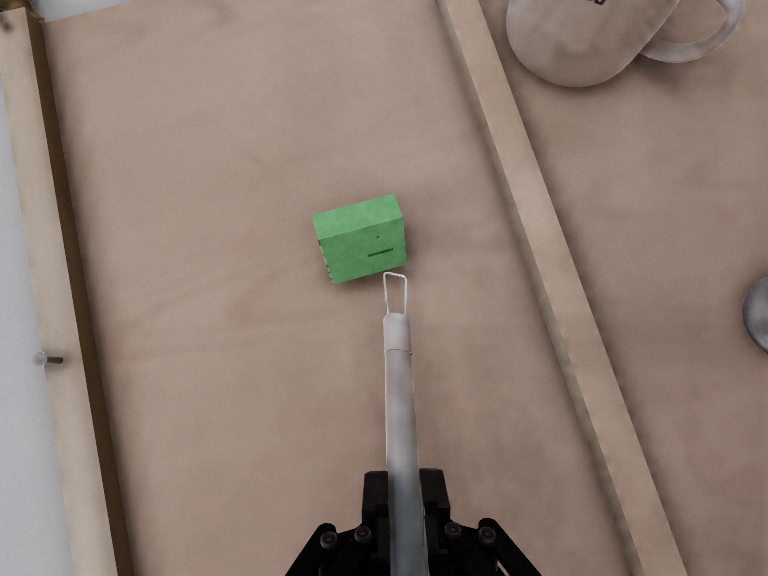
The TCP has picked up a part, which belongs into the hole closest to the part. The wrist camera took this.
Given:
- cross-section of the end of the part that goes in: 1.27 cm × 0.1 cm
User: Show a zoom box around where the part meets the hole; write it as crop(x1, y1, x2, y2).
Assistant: crop(330, 230, 470, 370)
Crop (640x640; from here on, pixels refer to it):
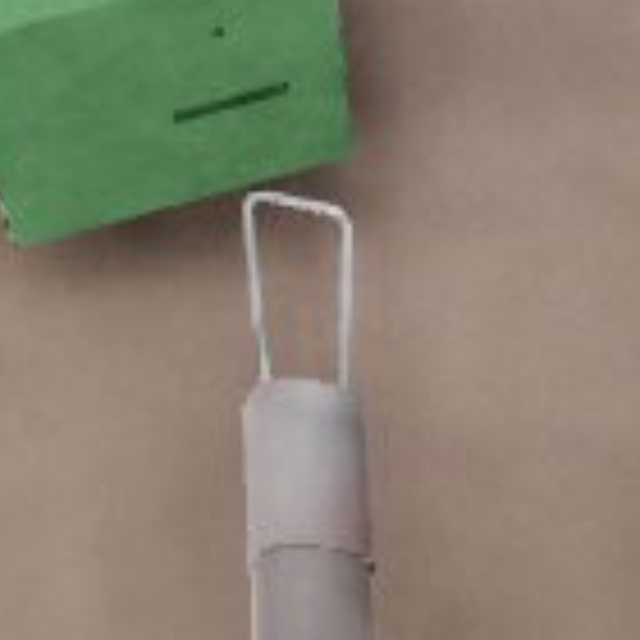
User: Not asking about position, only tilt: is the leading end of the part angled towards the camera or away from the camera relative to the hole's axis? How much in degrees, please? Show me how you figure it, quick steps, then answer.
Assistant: If it were straight, the part would be seen about 56° from end-on
It's seen about 48° from end-on
Its tail end leans 56 - 48 = 8° towards the camera, so its leading end points away from the camera
Answer: Away, 8°
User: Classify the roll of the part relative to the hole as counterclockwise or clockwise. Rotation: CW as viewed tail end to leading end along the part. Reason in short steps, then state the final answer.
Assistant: Across its leading end, its midline runs from (248, 188) to (344, 207)
Matched to the hole, that would run from (246, 202) to (347, 193)
So it's rolled about 24° clockwise
Answer: Clockwise
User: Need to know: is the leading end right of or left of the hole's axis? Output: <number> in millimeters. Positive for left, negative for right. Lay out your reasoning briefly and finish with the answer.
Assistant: Leading end at (296, 197), hole at (231, 102)
Gap along the axis ≈ 14.4 mm
Pushed straight in, it lands at (262, 98)
Its miss has a component of 30.5 px right
Scale that way ≈ 8.81 px/mm
Offset = 30.5 / 8.81 = 3.5 mm
Answer: -3.5
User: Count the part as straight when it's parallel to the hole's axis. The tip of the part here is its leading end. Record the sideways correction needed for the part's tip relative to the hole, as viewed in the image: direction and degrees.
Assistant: Left, 12°
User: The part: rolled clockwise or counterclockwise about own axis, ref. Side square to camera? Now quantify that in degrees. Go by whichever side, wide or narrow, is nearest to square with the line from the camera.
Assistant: Clockwise, 20°
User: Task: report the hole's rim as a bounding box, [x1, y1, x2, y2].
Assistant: [171, 81, 290, 124]
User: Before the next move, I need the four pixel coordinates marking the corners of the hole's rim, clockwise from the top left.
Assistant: (171, 113), (289, 81), (290, 92), (174, 124)
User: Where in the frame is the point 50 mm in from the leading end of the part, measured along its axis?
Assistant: (312, 589)
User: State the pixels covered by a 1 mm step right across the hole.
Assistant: 8.8
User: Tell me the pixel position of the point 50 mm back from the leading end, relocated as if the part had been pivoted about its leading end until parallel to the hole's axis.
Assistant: (434, 600)
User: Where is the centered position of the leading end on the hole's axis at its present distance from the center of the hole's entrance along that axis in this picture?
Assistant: (264, 202)
